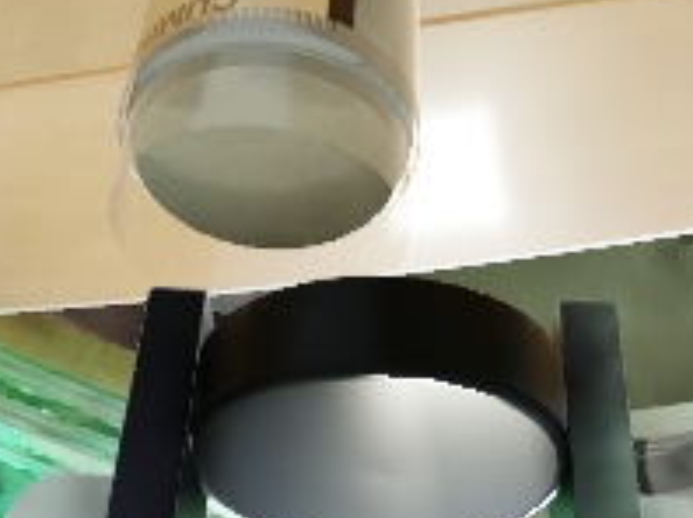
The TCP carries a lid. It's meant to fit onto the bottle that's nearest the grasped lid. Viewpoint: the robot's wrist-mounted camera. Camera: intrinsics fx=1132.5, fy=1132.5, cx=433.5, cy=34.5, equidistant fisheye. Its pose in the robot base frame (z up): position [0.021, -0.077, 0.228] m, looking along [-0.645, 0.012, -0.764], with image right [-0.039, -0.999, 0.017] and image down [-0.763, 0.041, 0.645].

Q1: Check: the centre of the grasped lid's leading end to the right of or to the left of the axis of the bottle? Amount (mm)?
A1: 16.7 mm right
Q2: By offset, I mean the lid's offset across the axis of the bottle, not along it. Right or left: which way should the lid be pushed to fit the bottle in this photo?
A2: It should be pushed to the left.
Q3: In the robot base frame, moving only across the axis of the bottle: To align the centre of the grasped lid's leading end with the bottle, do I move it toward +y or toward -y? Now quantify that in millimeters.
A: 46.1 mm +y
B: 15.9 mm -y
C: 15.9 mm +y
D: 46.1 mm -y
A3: C
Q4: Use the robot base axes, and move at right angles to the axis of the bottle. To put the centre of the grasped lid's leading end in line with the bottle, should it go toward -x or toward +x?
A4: +x
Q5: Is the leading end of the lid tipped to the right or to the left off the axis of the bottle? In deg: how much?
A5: 0°
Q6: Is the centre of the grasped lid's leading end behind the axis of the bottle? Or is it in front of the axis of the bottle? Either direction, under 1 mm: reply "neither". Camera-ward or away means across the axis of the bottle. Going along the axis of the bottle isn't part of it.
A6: Behind
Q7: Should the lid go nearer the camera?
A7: Yes
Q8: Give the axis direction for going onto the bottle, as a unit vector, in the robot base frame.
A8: [0.00, 0.00, -1.00]
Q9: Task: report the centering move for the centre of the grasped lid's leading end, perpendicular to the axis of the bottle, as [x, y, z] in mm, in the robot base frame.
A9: [6.5, 15.9, 0.0]
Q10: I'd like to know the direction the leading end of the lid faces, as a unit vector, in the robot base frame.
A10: [-0.01, 0.00, -1.00]
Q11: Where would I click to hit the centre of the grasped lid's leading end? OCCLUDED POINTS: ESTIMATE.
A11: [380, 386]
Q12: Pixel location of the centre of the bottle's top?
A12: [265, 165]
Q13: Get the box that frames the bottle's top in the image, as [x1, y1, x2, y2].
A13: [134, 66, 397, 248]
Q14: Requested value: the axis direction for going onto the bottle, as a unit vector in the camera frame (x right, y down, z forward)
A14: [-0.02, -0.64, 0.76]
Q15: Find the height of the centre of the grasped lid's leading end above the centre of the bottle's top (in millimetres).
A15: 32.0
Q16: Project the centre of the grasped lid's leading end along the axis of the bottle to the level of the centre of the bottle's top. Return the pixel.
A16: [383, 193]
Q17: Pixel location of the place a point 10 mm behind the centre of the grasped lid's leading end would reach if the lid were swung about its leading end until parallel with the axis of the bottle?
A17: [379, 457]
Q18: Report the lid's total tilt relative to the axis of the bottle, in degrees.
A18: 1
